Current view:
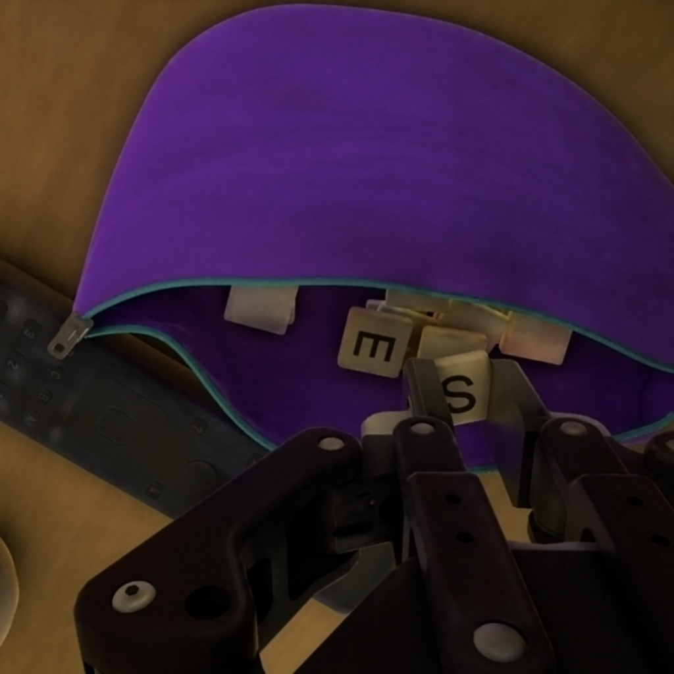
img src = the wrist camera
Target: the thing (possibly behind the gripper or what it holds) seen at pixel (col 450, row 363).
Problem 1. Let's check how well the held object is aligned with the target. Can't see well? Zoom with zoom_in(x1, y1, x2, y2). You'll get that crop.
zoom_in(330, 290, 510, 470)
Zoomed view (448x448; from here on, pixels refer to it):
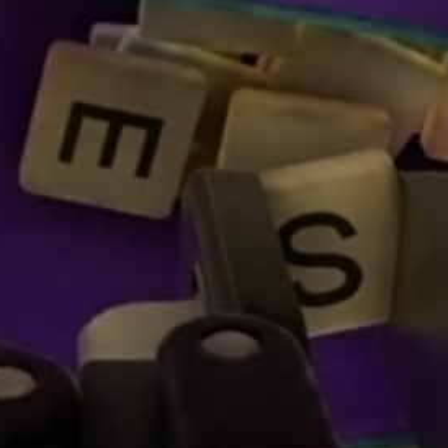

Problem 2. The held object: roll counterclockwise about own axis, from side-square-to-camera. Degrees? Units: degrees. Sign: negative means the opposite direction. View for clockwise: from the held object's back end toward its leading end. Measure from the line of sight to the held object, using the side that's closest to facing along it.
-7

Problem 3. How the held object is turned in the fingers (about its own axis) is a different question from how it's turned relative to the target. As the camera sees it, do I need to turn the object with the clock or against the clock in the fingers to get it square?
with

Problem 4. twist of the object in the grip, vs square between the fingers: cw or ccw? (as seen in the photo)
ccw

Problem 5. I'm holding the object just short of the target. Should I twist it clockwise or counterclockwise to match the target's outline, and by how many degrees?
Clockwise, 21 degrees.

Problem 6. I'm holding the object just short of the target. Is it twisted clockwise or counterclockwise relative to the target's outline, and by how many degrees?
Counterclockwise, 21 degrees.

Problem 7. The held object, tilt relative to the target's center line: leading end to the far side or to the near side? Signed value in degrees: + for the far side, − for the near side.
1

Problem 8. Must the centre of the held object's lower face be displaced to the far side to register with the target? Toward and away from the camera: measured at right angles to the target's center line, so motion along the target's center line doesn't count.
yes

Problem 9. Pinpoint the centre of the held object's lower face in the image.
(312, 239)

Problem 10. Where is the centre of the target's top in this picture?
(299, 183)

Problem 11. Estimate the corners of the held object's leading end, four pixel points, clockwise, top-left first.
(210, 180), (387, 143), (411, 296), (241, 329)

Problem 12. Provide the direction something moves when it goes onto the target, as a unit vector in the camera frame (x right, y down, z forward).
[0.02, -0.43, 0.90]

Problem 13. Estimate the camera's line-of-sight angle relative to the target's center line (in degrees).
29

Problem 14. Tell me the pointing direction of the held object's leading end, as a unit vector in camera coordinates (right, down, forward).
[0.01, -0.40, 0.91]

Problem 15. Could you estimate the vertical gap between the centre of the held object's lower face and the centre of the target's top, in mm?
19

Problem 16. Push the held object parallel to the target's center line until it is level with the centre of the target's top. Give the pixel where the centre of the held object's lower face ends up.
(290, 160)

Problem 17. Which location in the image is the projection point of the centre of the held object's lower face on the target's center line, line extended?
(322, 263)
